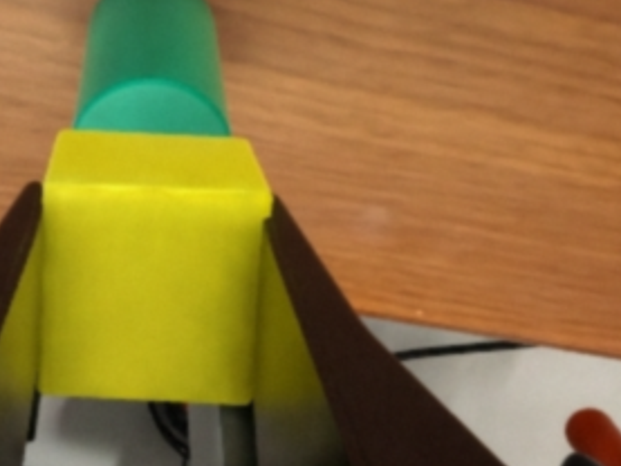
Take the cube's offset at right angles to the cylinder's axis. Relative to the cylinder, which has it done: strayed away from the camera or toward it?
toward
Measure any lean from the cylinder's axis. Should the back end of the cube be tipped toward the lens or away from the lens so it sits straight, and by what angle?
Away from the lens, 12°
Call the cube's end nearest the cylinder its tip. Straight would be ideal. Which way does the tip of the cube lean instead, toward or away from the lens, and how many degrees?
Away from the lens, 12°
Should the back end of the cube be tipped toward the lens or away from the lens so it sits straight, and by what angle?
Away from the lens, 12°
